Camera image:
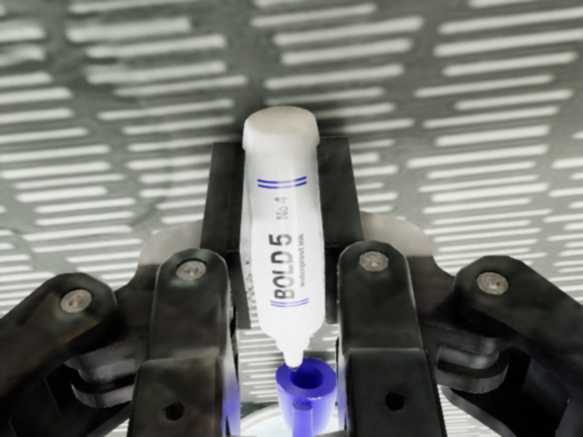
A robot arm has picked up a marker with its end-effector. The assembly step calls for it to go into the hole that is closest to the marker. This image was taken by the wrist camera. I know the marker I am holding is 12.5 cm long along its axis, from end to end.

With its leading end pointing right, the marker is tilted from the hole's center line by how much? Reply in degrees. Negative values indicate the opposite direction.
1
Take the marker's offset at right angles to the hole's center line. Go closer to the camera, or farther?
Closer.
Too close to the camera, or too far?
Too far.
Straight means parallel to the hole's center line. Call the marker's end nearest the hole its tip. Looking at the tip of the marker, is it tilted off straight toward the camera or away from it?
Away
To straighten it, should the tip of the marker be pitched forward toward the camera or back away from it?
The tip should be pitched forward toward the camera.
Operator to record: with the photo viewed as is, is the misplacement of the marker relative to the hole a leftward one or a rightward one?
Leftward
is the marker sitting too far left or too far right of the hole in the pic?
too far left
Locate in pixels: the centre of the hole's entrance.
[306, 377]
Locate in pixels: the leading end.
[294, 370]
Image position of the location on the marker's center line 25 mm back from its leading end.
[292, 338]
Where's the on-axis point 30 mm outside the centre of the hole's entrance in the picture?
[306, 337]
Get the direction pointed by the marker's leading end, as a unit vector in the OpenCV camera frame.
[0.03, 0.61, 0.79]
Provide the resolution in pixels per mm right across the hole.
2.8
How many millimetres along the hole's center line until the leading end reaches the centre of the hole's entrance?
0.8 mm
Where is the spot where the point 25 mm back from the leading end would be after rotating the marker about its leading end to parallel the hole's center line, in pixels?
[293, 336]
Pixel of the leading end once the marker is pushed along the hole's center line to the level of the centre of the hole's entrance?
[294, 371]
